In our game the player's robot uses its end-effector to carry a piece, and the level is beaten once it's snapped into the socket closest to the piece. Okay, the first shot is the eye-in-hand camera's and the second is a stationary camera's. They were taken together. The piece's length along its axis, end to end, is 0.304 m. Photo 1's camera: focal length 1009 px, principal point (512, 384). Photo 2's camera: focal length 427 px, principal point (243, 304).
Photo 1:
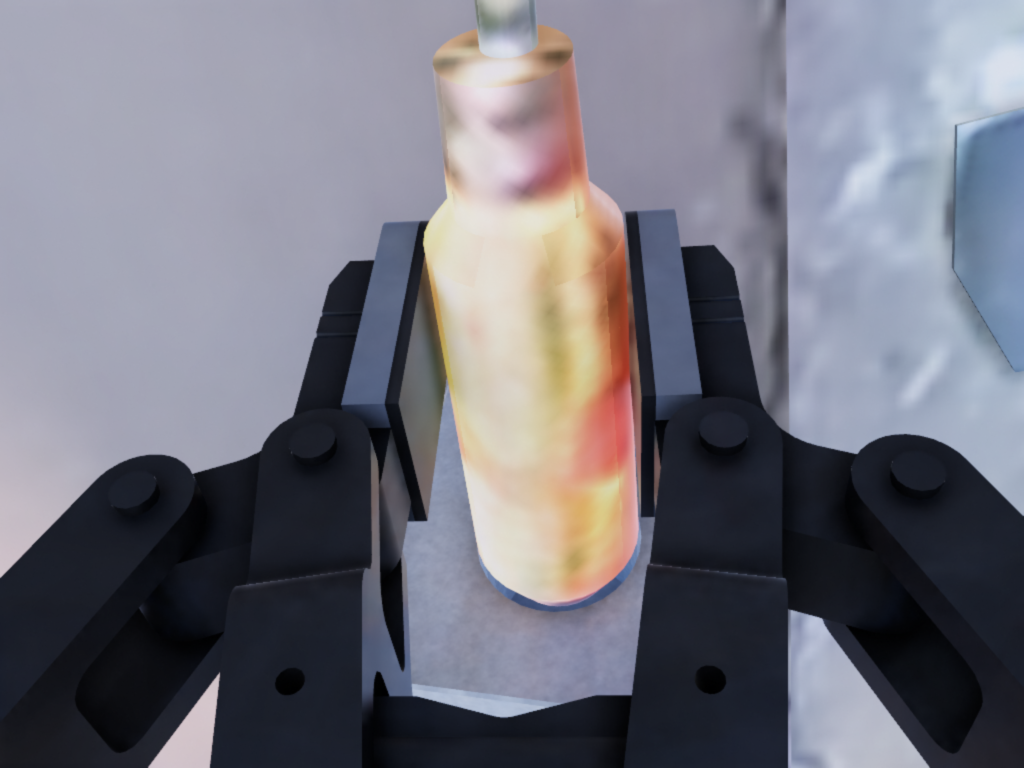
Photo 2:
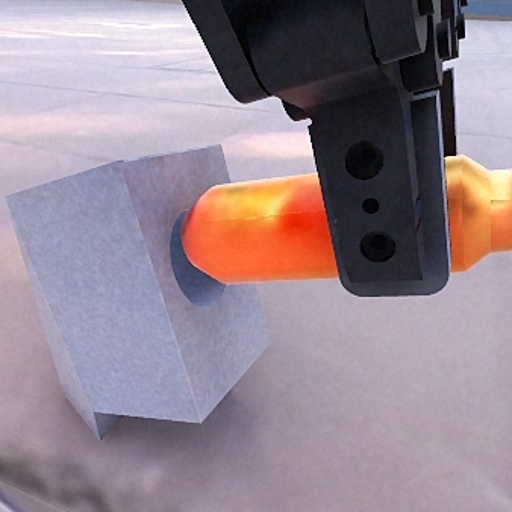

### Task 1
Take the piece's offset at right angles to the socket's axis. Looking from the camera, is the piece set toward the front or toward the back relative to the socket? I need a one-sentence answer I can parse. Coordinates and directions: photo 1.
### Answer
It is set toward the front.
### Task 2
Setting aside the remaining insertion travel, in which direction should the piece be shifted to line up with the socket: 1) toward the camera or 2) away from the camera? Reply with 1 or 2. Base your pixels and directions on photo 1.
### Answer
2
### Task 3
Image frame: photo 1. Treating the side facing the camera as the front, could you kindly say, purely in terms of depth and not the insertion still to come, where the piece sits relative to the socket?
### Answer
In front of it
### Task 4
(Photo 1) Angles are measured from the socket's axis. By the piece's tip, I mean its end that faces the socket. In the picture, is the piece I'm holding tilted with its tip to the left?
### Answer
Yes
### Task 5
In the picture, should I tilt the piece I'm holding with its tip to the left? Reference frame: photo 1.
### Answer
No
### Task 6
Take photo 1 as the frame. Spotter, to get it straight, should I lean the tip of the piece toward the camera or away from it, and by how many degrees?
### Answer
Away from the camera, 4°
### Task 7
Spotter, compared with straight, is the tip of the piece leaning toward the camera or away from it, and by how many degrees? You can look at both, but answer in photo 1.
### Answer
Toward the camera, 4°
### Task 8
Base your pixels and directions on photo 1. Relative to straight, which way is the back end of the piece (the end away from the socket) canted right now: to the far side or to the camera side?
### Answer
Far side
